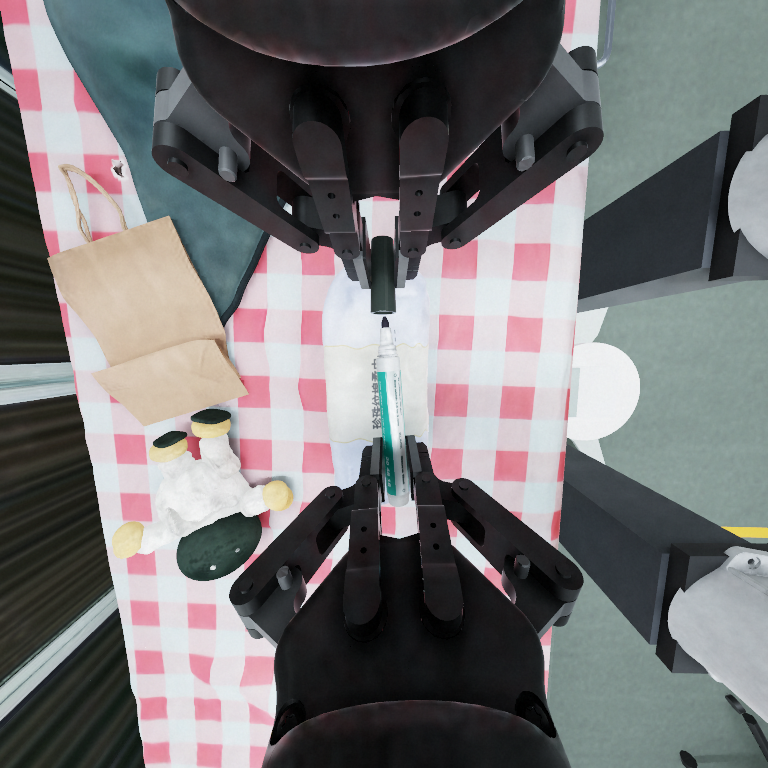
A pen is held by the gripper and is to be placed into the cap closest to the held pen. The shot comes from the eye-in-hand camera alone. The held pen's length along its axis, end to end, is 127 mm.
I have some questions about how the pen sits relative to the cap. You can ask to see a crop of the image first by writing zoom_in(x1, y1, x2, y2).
zoom_in(330, 280, 430, 380)
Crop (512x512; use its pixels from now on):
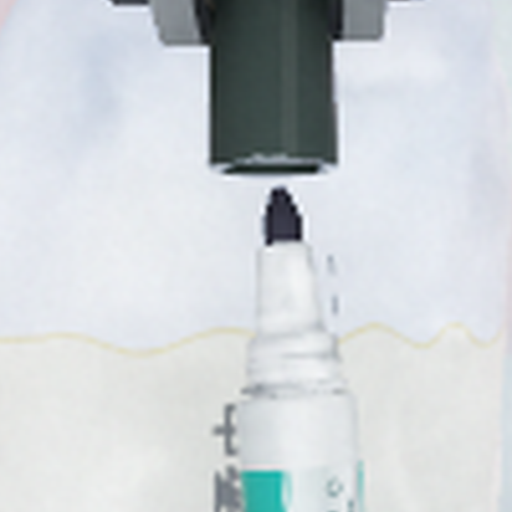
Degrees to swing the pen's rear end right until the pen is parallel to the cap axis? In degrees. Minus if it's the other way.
-4
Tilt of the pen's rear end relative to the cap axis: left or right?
right
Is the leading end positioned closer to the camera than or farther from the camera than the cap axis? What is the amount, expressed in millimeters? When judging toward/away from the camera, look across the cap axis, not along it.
Unclear from this view: probably between 8.0 mm closer and 12.0 mm farther. I'd look again from closer, or from another side.
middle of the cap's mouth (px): (273, 169)
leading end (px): (279, 186)
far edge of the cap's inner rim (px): (273, 176)
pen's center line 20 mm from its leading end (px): (291, 344)
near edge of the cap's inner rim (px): (273, 162)
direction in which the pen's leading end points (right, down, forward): [-0.08, -0.99, -0.10]
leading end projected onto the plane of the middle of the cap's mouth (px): (278, 174)
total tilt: 4 degrees
